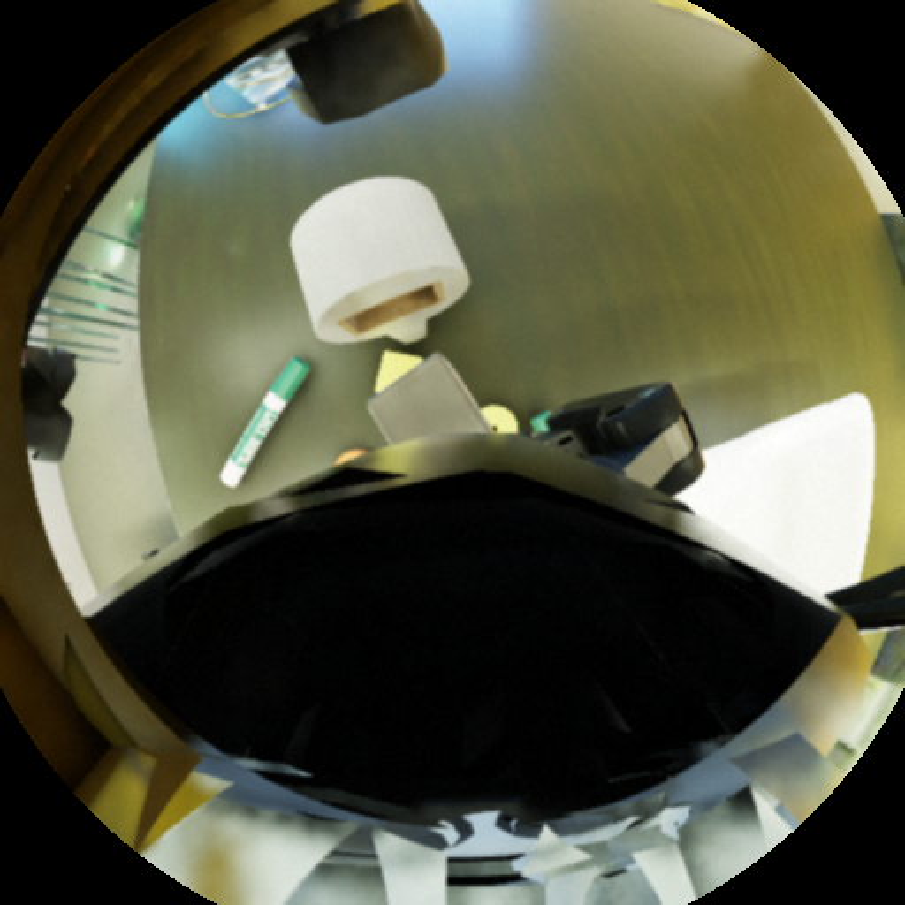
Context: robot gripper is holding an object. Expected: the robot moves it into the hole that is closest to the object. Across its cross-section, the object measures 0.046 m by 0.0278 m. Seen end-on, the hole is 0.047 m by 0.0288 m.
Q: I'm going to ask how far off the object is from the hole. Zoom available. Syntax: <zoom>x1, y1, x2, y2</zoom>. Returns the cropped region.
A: <zoom>250, 230, 500, 480</zoom>
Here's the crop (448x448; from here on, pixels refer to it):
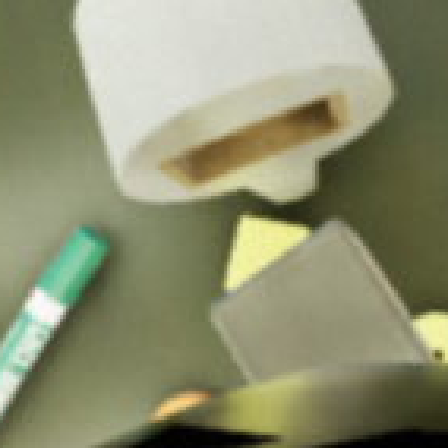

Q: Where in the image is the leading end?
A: (283, 269)

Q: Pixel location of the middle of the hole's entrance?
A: (258, 142)

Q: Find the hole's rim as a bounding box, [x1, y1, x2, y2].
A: [167, 96, 339, 184]

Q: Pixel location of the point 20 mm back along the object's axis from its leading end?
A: (318, 324)

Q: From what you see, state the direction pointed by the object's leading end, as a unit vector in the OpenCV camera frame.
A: [-0.53, -0.85, 0.06]

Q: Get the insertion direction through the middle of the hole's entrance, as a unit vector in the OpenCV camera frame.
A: [-0.34, -0.94, -0.10]

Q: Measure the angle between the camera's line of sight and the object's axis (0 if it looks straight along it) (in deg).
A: 73

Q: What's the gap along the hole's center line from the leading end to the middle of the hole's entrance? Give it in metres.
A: 0.0361 m

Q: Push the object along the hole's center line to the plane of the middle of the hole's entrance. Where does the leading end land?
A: (245, 161)

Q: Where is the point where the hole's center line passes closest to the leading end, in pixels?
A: (299, 256)

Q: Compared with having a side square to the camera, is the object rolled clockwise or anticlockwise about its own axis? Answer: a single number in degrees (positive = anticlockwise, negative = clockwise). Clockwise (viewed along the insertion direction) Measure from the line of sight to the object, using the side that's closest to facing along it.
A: 10

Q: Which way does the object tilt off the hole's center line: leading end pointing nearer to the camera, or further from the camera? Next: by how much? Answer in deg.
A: 9° further

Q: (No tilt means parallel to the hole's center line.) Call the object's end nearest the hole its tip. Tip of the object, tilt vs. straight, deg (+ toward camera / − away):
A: -9°

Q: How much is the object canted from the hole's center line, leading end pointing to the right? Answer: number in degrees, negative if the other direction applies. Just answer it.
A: -12

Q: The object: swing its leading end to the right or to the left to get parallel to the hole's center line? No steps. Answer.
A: right

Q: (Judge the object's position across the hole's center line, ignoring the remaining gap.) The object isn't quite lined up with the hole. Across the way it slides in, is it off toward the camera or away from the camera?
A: away

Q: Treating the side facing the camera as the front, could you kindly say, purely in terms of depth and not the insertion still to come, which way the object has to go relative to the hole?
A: Toward the front

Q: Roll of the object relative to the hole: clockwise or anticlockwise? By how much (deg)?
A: 6° anticlockwise

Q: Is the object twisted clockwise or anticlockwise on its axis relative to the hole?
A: anticlockwise

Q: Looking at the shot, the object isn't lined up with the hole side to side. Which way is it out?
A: Left

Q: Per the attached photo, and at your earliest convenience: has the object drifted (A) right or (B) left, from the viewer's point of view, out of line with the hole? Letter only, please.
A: B
